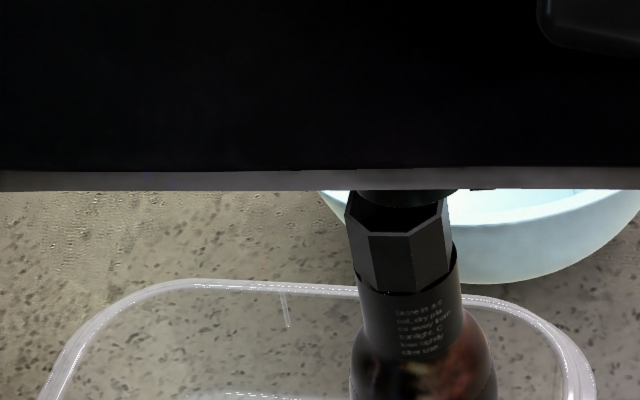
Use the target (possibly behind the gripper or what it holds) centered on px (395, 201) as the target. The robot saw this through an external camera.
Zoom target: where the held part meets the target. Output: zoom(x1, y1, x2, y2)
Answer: zoom(290, 80, 540, 330)
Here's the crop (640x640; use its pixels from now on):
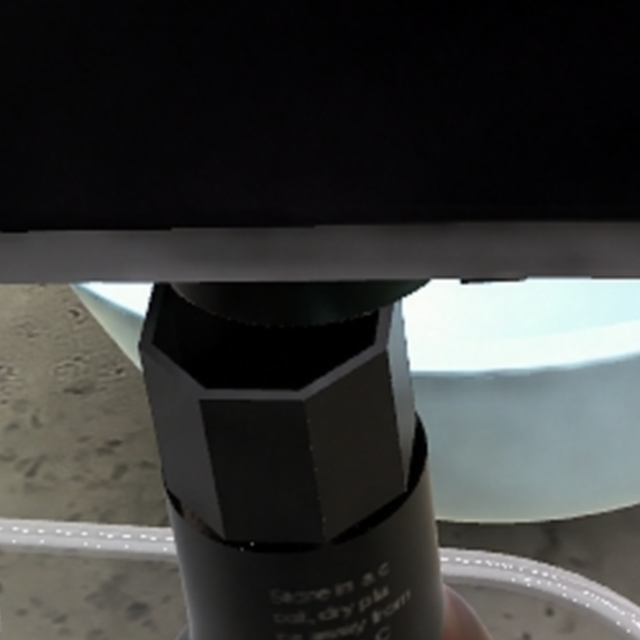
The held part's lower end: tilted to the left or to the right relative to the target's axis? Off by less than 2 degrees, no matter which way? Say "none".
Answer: none
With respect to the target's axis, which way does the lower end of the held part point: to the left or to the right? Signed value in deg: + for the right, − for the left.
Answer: -1
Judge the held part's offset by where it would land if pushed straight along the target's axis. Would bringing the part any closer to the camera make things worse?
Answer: No
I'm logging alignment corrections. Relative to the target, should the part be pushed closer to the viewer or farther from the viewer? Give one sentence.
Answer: It should be pushed closer to the viewer.
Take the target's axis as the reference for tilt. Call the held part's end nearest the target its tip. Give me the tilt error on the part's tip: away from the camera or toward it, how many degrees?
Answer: Toward the camera, 6°
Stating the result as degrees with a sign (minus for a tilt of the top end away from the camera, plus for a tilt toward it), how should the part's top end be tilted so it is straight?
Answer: +6°
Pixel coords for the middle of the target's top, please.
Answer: [268, 311]
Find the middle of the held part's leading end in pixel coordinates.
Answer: [313, 234]
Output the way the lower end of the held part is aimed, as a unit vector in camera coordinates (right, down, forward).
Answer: [0.15, 0.80, 0.58]
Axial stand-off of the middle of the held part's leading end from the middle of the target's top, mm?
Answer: 3.4 mm
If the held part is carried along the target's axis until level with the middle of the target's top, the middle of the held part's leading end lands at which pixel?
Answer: [316, 258]
